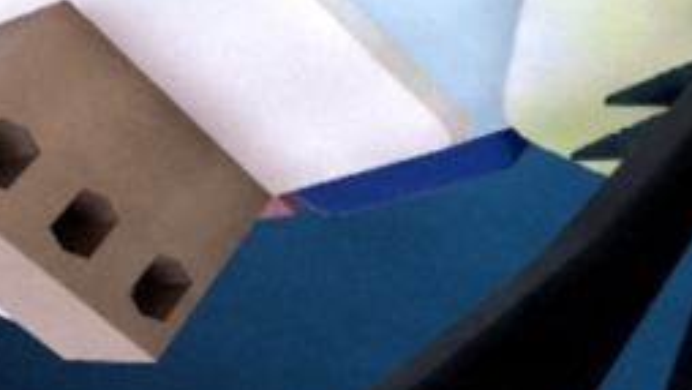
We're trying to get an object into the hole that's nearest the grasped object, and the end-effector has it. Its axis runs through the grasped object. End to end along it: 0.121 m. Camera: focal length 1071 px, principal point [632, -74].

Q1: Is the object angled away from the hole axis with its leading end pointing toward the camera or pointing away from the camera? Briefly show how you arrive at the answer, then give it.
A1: If it were straight, the object would be seen about 50° from end-on
It's seen about 38° from end-on
Its back end leans 50 - 38 = 12° toward the camera, so its leading end points away from the camera
=> Away

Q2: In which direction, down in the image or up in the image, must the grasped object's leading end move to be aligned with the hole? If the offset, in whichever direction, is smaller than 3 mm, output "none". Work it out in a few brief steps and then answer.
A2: Leading end at [590, 127], hole at [85, 223]
Gap along the axis ≈ 140.8 mm
Pushed straight in, it lands at [83, 201]
Its miss has a component of 22.6 px up in the image
Scale that way ≈ 4.87 px/mm
Offset = 22.6 / 4.87 = 4.6 mm
=> Down

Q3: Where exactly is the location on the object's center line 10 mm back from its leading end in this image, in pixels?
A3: [638, 120]

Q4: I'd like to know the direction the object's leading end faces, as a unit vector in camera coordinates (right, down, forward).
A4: [-0.64, 0.24, 0.73]

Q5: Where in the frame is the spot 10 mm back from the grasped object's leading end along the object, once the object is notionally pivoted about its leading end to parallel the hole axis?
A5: [649, 119]

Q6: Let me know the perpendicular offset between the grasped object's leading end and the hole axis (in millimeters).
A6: 4.6
